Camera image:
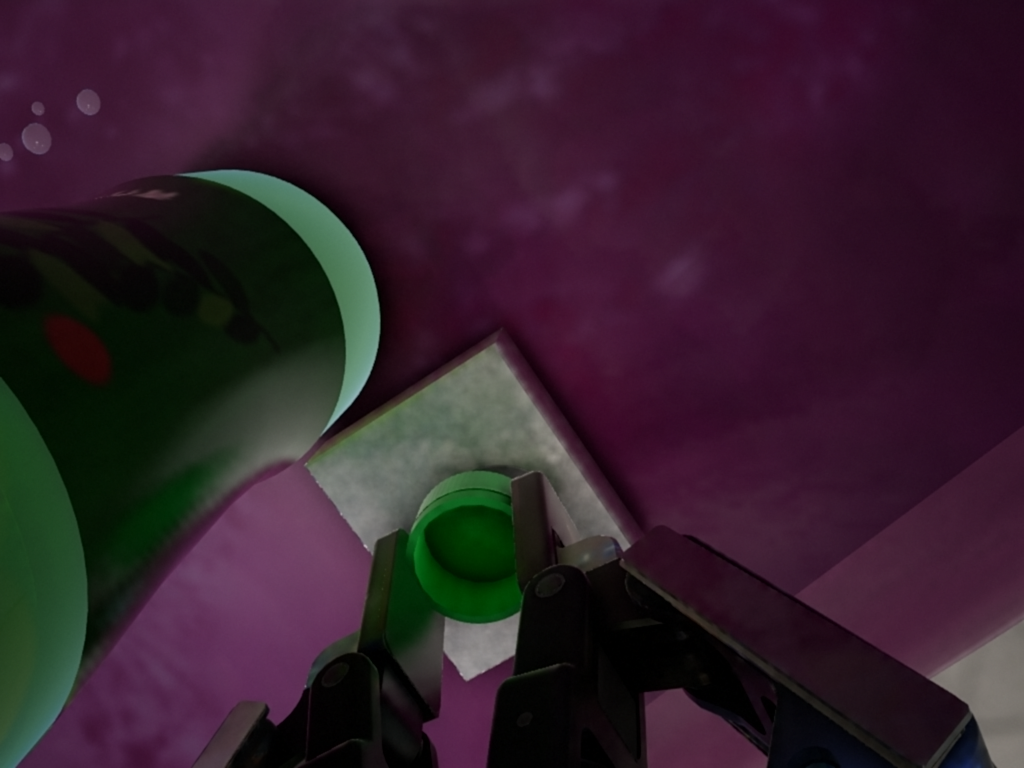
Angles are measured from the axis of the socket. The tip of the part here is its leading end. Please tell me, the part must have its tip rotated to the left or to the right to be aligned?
To the right.
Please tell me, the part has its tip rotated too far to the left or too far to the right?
Too far to the left.
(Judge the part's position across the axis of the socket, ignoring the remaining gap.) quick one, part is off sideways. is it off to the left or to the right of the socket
to the left
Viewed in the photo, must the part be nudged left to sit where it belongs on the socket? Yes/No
No
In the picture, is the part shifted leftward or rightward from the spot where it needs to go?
It's shifted leftward.
